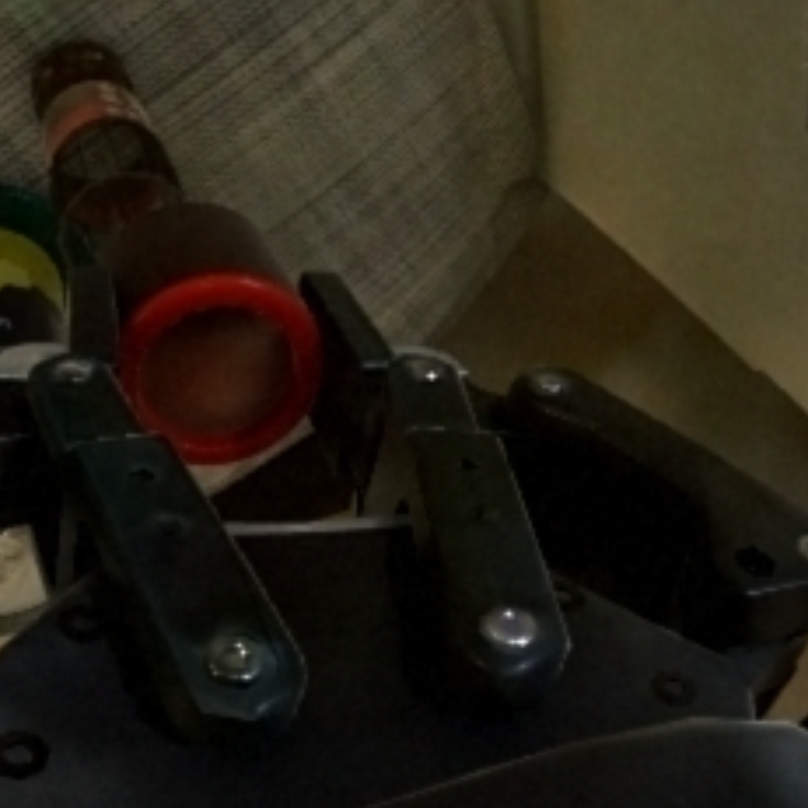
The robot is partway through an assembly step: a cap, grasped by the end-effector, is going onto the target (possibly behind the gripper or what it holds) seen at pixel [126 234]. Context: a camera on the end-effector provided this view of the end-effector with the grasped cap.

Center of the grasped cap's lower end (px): (187, 289)
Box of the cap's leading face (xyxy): [93, 200, 278, 371]
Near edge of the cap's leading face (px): (161, 205)
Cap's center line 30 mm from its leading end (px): (207, 362)
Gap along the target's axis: 32.0 mm
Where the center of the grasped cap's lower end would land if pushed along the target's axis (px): (161, 217)
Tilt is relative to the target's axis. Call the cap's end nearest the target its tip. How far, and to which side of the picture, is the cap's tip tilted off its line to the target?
2° to the right
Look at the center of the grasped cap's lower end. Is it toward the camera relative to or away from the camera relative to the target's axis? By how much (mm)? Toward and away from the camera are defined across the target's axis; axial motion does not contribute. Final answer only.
Toward, 1.3 mm
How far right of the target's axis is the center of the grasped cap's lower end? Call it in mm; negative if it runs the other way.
9.0
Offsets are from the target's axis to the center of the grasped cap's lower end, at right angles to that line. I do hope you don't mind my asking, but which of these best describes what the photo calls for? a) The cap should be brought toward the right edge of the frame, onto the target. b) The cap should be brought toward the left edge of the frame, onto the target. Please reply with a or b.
b
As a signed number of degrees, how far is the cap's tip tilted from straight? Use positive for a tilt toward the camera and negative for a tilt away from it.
-8°
